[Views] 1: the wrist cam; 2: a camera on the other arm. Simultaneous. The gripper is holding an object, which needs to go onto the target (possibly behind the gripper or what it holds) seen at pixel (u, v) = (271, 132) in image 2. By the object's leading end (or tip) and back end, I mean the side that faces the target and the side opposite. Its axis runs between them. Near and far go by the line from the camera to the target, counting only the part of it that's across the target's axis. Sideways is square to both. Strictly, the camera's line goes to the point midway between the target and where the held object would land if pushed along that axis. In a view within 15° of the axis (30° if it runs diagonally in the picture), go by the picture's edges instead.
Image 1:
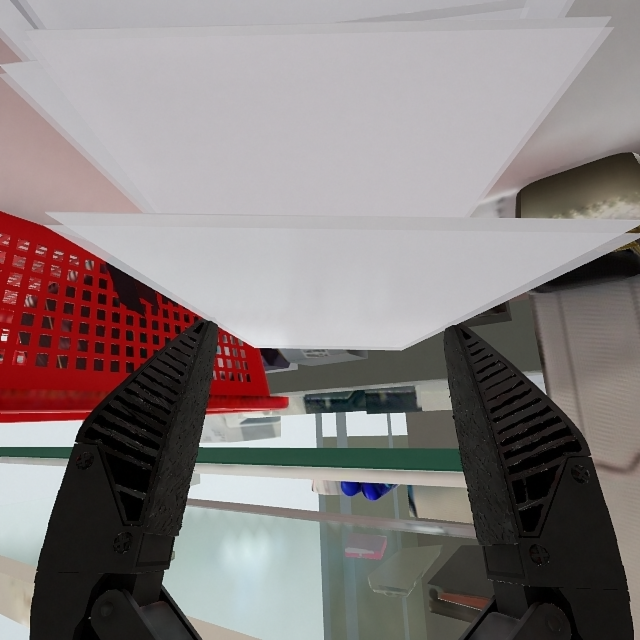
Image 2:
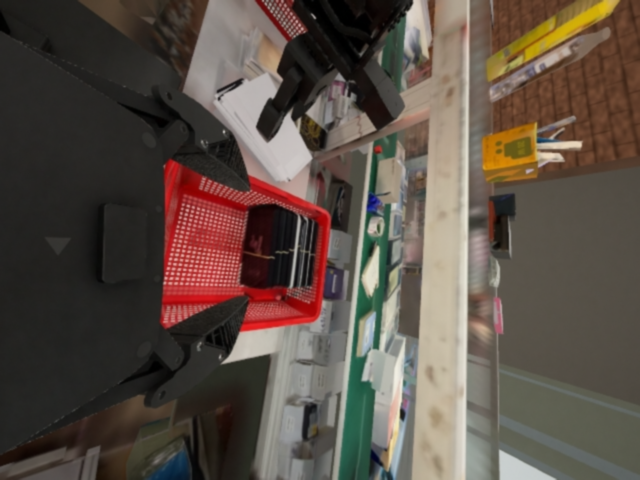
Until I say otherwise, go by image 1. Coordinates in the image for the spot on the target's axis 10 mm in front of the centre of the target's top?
[320, 290]
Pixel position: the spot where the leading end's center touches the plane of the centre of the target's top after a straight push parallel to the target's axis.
[328, 269]
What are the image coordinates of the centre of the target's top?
[318, 264]
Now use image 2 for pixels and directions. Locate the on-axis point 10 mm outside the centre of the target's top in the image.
[273, 130]
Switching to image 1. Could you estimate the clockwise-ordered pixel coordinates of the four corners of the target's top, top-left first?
[18, 39], [618, 24], [391, 319], [243, 325]
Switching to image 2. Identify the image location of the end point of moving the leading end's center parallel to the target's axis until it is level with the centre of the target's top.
[273, 134]
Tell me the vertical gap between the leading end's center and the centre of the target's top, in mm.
20.1 mm
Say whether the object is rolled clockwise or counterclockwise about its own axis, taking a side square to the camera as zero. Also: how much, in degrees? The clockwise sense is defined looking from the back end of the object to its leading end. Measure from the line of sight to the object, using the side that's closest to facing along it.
counterclockwise, 6°
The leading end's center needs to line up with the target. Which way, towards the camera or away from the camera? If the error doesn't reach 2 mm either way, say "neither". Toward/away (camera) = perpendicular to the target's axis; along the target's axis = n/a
towards
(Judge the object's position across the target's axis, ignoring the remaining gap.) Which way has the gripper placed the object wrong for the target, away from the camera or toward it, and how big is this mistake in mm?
Away from the camera, 3.8 mm.
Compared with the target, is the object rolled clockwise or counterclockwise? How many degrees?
counterclockwise, 1°
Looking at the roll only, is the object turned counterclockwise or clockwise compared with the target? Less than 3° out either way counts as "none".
none
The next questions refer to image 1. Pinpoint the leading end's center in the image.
[331, 320]
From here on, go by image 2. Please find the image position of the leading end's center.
[279, 130]
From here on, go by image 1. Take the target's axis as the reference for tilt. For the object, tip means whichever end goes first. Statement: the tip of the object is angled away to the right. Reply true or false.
true
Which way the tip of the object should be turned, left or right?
It should be turned to the left.
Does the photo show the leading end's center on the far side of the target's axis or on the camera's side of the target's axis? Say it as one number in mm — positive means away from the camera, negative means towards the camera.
+5.8
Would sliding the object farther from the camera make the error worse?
Yes
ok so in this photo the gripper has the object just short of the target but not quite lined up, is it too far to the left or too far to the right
too far to the right
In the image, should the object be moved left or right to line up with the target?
Left
